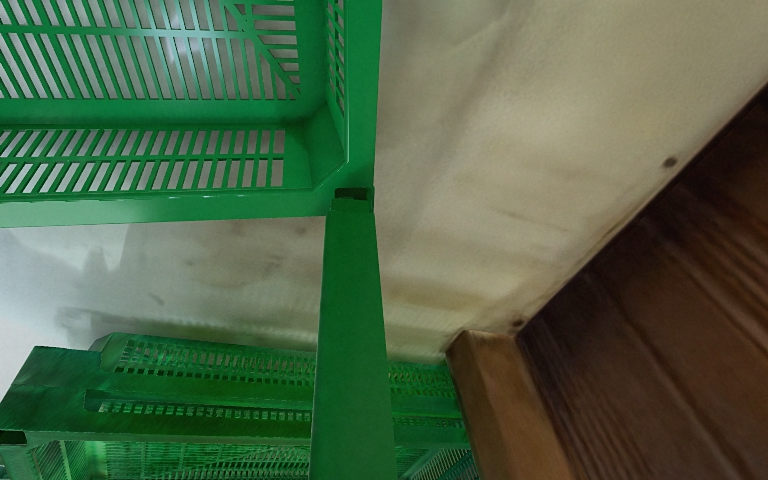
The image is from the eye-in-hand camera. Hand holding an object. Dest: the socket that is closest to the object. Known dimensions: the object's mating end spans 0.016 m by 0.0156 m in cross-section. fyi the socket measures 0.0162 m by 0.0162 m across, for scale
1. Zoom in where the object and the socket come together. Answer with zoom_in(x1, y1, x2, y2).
zoom_in(250, 180, 400, 330)
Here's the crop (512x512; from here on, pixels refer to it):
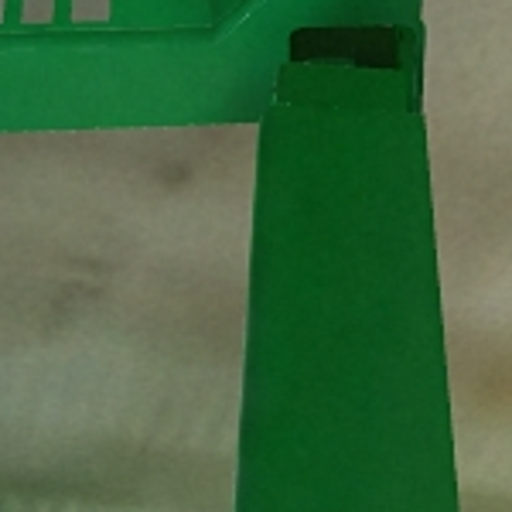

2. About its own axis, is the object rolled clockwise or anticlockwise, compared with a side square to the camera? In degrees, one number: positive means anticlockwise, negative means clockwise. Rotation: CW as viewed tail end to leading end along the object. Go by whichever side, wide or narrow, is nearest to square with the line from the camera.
-5

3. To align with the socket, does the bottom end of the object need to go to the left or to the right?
right

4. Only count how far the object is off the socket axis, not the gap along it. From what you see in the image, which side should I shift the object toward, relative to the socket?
The right

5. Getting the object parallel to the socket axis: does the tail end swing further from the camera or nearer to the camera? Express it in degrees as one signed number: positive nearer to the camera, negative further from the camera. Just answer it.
-1

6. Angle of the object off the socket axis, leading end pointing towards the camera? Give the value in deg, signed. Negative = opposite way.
-1
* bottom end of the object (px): [335, 116]
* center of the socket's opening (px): [352, 78]
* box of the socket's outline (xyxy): [288, 25, 415, 129]
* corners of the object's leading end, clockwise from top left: [276, 59], [404, 69], [390, 168], [269, 160]
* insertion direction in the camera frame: [-0.14, -0.65, 0.74]

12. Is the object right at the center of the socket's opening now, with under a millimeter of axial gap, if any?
no
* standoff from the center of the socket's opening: 8.8 mm
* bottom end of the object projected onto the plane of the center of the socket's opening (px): [330, 75]
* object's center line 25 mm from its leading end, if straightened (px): [351, 251]
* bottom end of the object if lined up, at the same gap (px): [357, 119]
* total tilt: 4 degrees
